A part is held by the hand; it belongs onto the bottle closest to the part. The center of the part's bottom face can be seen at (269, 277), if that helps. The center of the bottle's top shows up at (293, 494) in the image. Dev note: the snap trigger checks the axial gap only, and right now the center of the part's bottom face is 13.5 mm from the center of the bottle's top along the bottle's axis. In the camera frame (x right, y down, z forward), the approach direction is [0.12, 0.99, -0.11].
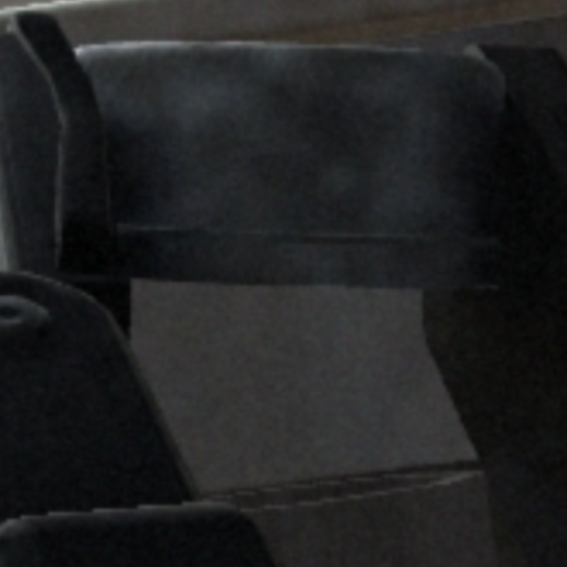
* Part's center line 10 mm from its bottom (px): (274, 119)
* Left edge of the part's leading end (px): (43, 268)
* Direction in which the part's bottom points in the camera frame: [-0.03, 1.00, -0.02]

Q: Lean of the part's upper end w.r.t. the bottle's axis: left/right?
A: Right

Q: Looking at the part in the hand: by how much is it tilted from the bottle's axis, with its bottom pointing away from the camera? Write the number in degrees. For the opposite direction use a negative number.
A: 3.7

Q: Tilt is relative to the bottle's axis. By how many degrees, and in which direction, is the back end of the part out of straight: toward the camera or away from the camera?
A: 3.7°, toward the camera

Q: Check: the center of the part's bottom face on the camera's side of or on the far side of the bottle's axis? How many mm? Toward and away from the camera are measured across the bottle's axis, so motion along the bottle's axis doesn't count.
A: Unclear from this view: somewhere between 2 mm to the camera's side and 15 mm to the far side. A closer look or another angle would help.
